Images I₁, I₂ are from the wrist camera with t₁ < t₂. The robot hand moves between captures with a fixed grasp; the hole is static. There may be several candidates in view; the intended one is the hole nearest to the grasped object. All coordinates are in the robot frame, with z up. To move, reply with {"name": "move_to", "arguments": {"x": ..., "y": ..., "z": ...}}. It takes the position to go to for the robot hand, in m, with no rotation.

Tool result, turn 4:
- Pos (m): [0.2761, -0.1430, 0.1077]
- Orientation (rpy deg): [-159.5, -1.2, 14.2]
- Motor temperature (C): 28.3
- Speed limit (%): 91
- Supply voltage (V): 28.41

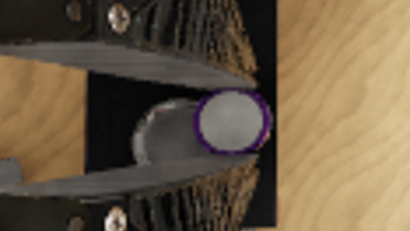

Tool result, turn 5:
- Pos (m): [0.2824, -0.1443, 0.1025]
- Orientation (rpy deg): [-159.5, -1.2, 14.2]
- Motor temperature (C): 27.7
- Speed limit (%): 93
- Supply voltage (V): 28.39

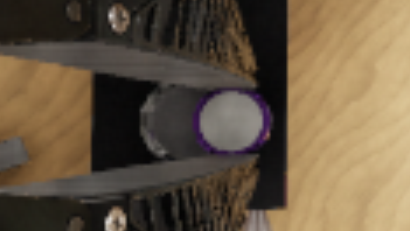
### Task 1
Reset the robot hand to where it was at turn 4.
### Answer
{"name": "move_to", "arguments": {"x": 0.2761, "y": -0.1430, "z": 0.1077}}
